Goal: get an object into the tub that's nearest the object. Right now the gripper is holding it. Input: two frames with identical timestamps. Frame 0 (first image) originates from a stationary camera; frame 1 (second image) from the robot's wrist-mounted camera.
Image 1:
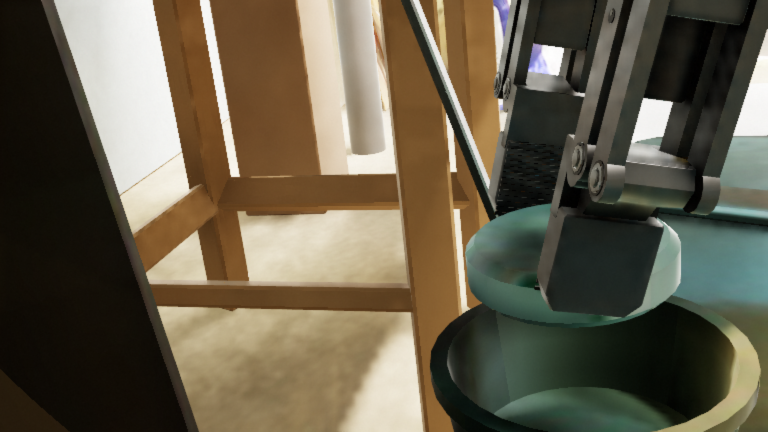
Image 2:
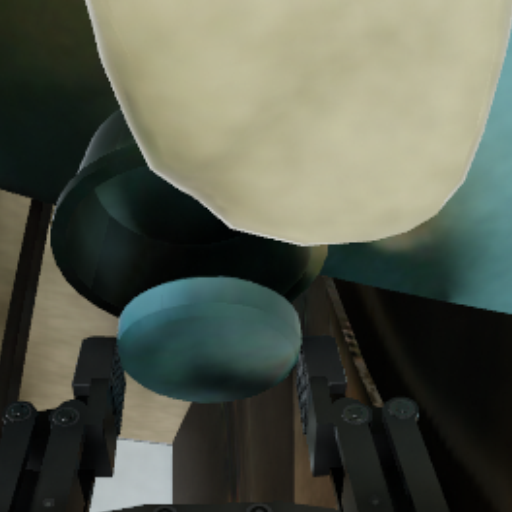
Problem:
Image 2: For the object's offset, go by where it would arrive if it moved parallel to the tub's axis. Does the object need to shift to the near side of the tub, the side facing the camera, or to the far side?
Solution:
near

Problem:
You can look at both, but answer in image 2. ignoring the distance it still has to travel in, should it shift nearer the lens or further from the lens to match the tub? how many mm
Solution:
nearer the lens, 4.3 mm

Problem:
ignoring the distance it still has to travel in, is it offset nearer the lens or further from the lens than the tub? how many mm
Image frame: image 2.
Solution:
further from the lens, 4.3 mm

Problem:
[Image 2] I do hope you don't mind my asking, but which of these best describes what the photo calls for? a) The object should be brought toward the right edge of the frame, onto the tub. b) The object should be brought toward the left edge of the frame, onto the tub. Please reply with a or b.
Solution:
b

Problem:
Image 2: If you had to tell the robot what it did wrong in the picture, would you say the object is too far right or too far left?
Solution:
I'd say it's too far right.

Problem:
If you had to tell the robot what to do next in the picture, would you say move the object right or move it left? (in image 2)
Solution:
I'd say move it left.
